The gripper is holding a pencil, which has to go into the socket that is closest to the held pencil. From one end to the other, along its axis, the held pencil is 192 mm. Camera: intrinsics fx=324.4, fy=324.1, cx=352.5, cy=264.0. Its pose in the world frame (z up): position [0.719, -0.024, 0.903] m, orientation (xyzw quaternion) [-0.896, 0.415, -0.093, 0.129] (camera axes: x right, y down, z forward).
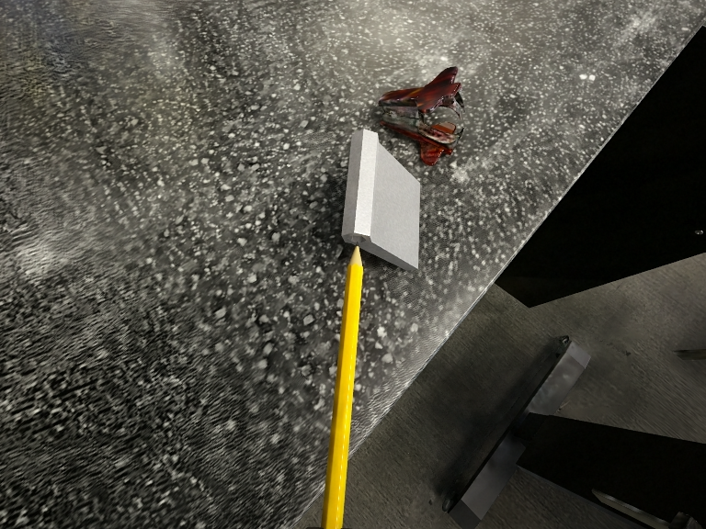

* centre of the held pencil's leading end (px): (357, 241)
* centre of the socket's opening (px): (356, 239)
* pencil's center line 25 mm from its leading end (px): (353, 289)
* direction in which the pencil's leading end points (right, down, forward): [0.09, -0.92, 0.39]
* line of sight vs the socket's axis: 67 degrees
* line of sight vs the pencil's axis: 63 degrees
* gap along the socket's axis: 0.5 mm
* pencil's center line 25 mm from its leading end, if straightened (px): (353, 291)
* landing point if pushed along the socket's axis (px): (357, 240)
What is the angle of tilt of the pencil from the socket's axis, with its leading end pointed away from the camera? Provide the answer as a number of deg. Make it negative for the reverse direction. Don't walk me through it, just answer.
5
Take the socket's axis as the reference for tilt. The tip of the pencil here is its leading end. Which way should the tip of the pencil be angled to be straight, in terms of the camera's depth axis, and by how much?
Toward the camera, 5°
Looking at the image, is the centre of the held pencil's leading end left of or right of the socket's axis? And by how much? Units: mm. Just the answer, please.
0.4 mm right
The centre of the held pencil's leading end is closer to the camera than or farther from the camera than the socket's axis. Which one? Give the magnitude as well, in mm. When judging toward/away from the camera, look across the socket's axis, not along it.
1.7 mm farther
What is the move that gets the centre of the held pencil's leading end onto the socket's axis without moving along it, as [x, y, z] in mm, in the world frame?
[-0.3, 0.4, 1.7]
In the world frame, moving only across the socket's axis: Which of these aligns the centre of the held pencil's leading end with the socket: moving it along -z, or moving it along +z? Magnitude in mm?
1.7 mm +z
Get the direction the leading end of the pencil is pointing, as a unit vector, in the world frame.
[0.82, 0.56, -0.09]
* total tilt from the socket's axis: 5 degrees
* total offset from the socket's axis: 1.8 mm
